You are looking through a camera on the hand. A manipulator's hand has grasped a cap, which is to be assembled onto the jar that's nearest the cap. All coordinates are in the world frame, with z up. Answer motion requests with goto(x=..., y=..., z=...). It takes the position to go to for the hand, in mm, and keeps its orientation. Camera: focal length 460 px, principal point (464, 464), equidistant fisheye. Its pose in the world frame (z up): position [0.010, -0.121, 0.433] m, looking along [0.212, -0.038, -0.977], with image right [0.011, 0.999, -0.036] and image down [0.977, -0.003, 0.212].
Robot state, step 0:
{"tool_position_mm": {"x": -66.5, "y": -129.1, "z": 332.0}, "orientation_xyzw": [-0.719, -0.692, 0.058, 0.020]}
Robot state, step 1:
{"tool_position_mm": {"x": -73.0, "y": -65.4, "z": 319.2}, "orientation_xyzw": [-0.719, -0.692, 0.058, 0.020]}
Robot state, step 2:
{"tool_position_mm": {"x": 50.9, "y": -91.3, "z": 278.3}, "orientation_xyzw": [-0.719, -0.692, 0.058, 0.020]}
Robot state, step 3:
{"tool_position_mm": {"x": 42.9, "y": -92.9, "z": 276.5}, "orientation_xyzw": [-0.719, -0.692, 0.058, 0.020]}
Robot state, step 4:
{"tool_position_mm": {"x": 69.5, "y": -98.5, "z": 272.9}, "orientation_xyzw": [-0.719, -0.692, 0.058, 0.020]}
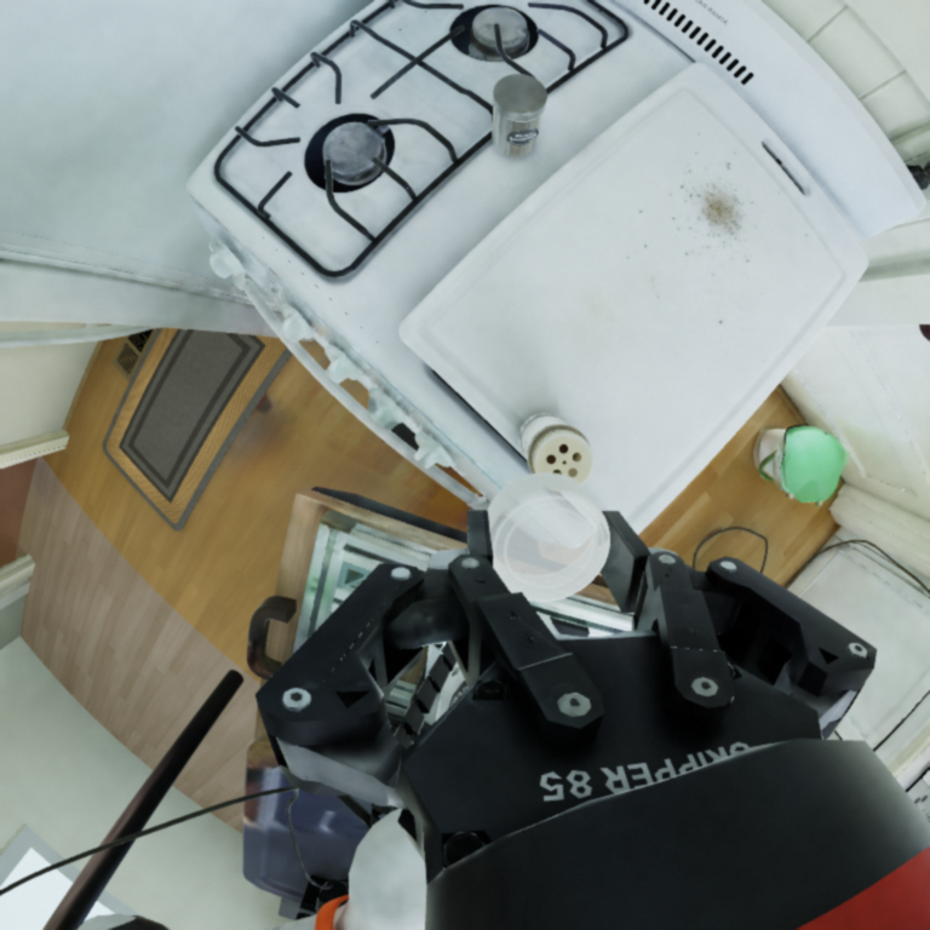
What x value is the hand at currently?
69.5

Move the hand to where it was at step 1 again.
goto(x=-73.0, y=-65.4, z=319.2)

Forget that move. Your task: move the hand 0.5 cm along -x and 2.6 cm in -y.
goto(x=64.5, y=-124.5, z=272.9)

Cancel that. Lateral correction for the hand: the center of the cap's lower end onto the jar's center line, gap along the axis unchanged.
goto(x=70.7, y=-68.1, z=272.9)

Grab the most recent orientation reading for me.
[-0.719, -0.692, 0.058, 0.020]
